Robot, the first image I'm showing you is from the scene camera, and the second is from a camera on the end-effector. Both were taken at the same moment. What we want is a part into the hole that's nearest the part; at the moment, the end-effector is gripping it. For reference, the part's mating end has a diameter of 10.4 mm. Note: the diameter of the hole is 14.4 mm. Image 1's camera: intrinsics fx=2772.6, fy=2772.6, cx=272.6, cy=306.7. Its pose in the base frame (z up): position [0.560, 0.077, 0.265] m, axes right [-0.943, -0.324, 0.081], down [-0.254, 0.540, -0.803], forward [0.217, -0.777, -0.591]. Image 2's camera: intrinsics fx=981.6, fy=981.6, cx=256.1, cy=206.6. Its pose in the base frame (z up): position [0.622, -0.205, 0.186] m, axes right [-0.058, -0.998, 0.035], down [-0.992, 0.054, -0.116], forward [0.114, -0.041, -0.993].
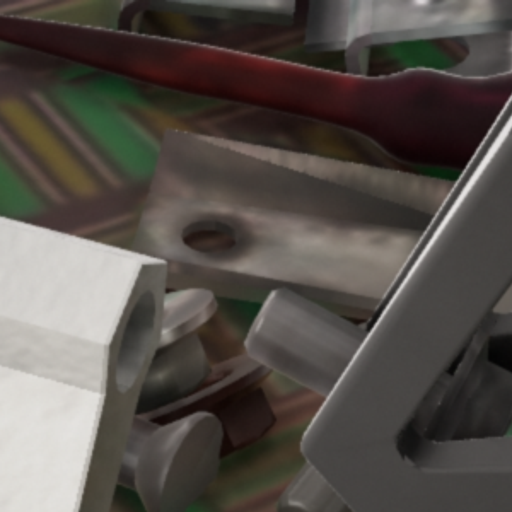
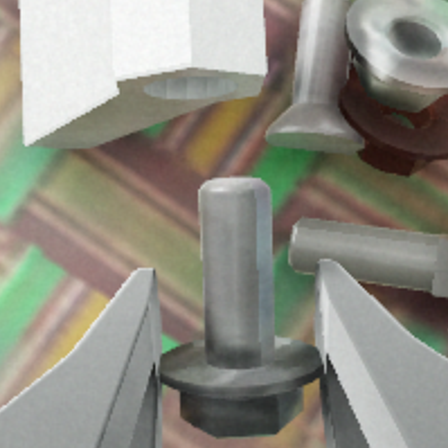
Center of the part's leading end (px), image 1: (258, 317)
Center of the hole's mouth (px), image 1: (135, 341)
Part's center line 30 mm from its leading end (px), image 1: (458, 423)
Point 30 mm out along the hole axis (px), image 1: (349, 400)
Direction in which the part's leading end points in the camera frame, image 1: [-0.88, -0.47, 0.07]
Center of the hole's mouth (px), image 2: (190, 88)
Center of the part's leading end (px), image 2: (234, 180)
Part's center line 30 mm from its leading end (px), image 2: (241, 381)
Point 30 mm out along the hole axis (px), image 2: (201, 288)
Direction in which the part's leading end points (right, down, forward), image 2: [-0.03, -0.99, -0.15]
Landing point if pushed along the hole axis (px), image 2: (228, 78)
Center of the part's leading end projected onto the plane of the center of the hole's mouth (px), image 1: (153, 289)
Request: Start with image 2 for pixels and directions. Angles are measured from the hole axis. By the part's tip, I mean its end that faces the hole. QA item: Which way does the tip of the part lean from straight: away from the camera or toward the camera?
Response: The tip leans 15° toward the camera.
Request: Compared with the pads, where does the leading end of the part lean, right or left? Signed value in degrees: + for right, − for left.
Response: 0
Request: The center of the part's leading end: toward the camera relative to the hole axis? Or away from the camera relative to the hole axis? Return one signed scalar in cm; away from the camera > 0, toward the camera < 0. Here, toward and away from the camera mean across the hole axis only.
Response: -0.49
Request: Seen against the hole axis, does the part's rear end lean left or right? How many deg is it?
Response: Left, 1 degree
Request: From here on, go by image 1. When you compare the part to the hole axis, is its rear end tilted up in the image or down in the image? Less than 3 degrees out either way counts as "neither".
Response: Down
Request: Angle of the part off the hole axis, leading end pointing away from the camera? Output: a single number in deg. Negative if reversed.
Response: -9
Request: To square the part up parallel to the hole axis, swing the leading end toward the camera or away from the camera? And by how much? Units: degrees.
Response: Away, 9 degrees
